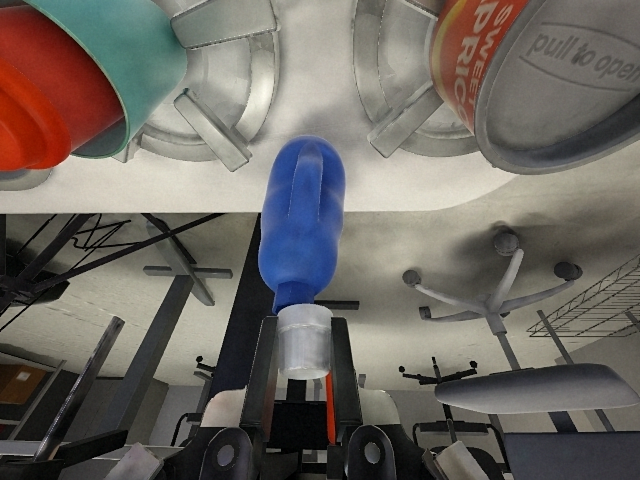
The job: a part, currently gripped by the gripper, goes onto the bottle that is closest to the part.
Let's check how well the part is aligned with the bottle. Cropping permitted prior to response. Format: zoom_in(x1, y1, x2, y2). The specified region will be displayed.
zoom_in(250, 290, 370, 410)
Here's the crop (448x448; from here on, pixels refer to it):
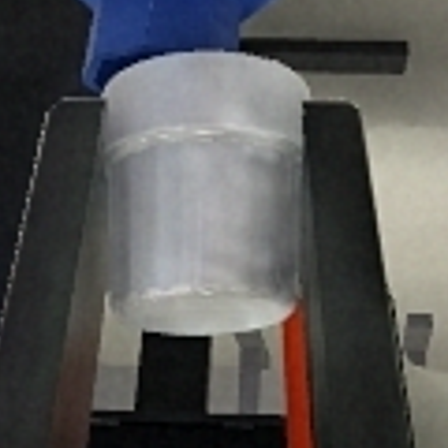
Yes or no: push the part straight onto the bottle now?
No. Tilt the part's back end 3 degrees to the left, pivoting on its leading end. Shift the part 5.9 mm to the left and 4.9 mm away from the viewer. Then slide it straight on.
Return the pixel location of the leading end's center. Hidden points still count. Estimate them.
[206, 95]
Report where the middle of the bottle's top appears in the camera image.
[159, 83]
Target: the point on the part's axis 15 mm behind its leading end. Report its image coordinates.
[204, 228]
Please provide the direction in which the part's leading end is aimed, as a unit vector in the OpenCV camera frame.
[-0.02, -0.75, 0.66]
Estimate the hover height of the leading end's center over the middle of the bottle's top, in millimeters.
3.4
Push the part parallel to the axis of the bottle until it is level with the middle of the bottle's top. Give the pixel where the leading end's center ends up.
[208, 69]
